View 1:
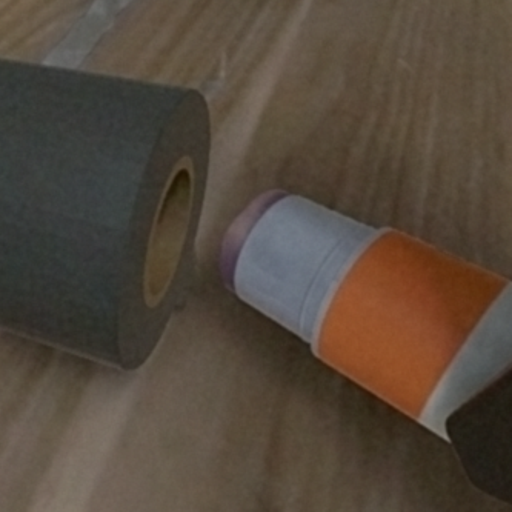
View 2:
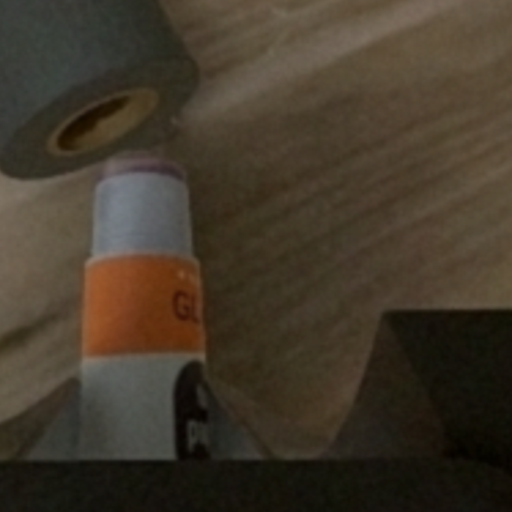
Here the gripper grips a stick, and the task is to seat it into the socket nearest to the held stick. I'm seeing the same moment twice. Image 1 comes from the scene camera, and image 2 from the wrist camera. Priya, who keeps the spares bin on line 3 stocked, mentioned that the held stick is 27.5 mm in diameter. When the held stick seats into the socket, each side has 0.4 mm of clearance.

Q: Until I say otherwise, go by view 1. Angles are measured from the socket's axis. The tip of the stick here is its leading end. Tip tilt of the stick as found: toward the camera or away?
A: As found, the tip is tilted 22° away from the camera.
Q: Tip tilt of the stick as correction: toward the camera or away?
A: As correction, the tip should be tilted 22° toward the camera.
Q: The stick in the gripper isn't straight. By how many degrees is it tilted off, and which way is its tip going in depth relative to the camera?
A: 22°, tip away from the camera
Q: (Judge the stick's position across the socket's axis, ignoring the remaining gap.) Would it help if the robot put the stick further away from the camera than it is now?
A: No
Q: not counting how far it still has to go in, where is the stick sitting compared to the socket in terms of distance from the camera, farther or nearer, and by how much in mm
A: farther, 1.9 mm
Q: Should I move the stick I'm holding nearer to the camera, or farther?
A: I should move it nearer.
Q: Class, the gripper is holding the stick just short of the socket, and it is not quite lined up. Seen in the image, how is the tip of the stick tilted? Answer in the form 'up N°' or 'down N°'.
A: up 14°
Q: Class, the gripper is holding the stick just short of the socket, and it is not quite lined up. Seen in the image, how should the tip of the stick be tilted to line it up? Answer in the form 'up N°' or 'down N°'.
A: down 14°
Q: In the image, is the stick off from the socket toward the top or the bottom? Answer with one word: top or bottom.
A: top
